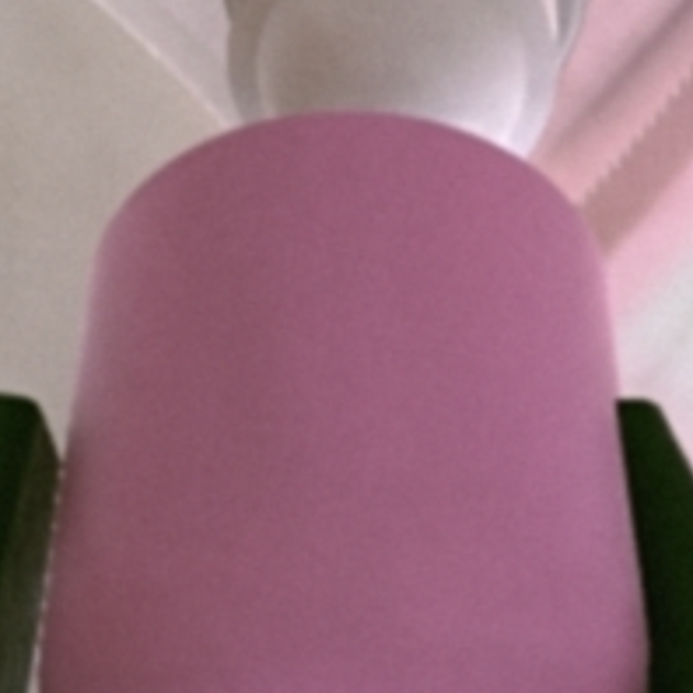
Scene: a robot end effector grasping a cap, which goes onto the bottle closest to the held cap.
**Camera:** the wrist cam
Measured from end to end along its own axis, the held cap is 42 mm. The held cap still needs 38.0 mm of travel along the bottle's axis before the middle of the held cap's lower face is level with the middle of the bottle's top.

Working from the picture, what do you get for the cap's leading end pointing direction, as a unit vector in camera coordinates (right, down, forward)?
[-0.07, -0.67, 0.74]
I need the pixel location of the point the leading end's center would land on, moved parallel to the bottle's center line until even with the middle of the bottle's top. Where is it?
(382, 113)
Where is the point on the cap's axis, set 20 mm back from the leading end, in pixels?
(349, 527)
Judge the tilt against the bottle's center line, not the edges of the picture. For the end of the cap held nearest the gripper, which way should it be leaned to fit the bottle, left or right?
left
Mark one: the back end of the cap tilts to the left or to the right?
right
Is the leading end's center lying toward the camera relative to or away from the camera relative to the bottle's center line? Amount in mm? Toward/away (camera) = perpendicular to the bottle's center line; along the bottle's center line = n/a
0.2 mm away
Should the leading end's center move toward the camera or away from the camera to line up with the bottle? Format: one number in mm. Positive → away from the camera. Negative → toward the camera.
-0.2
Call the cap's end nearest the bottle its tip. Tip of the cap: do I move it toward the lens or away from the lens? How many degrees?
Away from the lens, 15.7°
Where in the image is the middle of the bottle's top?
(385, 112)
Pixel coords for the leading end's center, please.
(351, 312)
